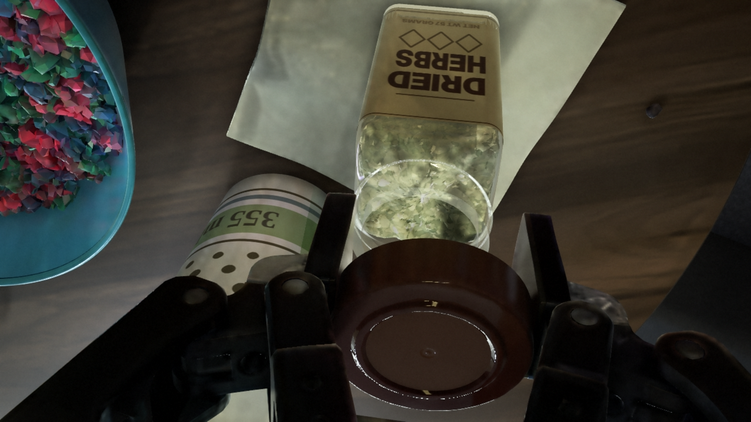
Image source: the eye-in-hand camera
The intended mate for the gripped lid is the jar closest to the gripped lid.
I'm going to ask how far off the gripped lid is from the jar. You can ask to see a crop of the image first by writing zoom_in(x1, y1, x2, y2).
zoom_in(300, 10, 670, 380)
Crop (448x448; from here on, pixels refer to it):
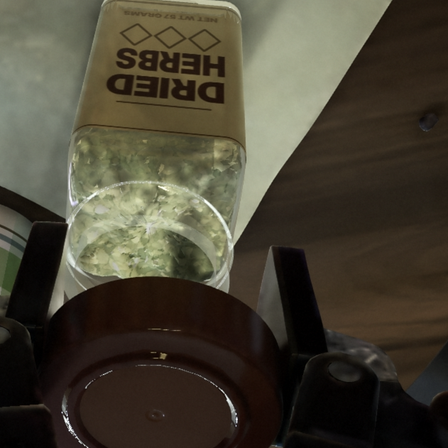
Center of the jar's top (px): (144, 280)
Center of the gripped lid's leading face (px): (158, 362)
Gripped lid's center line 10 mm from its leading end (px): (155, 405)
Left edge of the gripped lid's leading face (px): (39, 352)
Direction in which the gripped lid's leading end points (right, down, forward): [0.11, -0.65, 0.75]
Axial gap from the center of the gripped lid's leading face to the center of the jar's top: 33.6 mm
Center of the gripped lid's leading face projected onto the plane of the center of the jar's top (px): (166, 245)
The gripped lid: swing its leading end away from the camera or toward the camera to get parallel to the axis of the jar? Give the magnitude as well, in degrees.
Away, 0.1 degrees
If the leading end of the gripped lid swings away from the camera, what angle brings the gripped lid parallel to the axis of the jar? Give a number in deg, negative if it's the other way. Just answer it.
0.1
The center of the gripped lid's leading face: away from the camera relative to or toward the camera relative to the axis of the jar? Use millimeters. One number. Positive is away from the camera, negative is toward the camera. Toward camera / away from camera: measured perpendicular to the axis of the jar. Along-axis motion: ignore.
-10.8
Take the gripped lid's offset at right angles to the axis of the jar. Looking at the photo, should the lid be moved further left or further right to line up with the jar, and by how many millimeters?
Further left, 4.3 mm
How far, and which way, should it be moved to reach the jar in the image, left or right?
4.3 mm left
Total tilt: 0.3 degrees
